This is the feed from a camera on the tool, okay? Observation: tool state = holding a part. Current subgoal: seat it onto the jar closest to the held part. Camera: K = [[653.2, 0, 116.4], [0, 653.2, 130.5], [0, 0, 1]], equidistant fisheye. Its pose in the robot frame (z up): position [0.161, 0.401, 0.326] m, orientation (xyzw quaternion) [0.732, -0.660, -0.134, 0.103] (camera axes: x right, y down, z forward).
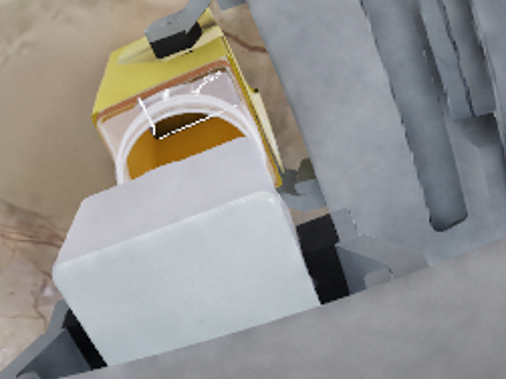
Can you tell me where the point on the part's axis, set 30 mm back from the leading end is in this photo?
(201, 309)

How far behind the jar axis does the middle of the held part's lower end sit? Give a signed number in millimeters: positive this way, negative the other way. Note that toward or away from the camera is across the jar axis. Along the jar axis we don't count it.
4.6

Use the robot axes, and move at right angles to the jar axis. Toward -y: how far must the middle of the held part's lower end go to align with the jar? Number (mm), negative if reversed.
-0.7

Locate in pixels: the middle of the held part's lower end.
(198, 242)

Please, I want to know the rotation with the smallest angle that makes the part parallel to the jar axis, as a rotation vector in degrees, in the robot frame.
[1, 4, 0]

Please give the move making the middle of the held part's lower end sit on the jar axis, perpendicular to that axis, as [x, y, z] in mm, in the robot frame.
[4.6, 0.7, 0.0]

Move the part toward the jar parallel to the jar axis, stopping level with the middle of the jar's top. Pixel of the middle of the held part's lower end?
(192, 192)

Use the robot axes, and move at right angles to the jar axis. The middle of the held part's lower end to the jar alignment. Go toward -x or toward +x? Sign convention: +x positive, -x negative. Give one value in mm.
4.6

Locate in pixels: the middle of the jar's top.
(192, 179)

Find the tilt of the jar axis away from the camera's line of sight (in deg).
24 deg

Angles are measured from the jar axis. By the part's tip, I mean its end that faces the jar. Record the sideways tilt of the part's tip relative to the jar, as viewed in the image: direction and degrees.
Right, 2°

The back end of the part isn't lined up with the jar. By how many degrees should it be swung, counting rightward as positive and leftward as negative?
+2°
